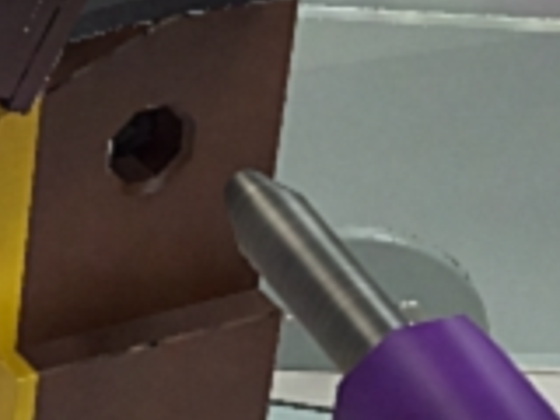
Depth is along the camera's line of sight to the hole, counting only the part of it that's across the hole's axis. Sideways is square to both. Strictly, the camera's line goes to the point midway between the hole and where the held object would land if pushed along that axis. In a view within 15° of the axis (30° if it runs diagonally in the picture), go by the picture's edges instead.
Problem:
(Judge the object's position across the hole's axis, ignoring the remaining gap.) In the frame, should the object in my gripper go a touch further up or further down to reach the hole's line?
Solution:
down
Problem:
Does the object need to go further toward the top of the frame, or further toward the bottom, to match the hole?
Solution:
Further toward the bottom
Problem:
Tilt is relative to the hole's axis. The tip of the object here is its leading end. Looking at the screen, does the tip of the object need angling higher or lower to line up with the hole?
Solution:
Lower
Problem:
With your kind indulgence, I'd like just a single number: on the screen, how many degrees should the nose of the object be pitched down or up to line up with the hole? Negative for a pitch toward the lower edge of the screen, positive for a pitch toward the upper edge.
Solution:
-6°
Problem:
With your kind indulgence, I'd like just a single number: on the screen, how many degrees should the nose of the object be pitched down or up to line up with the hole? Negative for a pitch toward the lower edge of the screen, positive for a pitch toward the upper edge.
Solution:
-6°
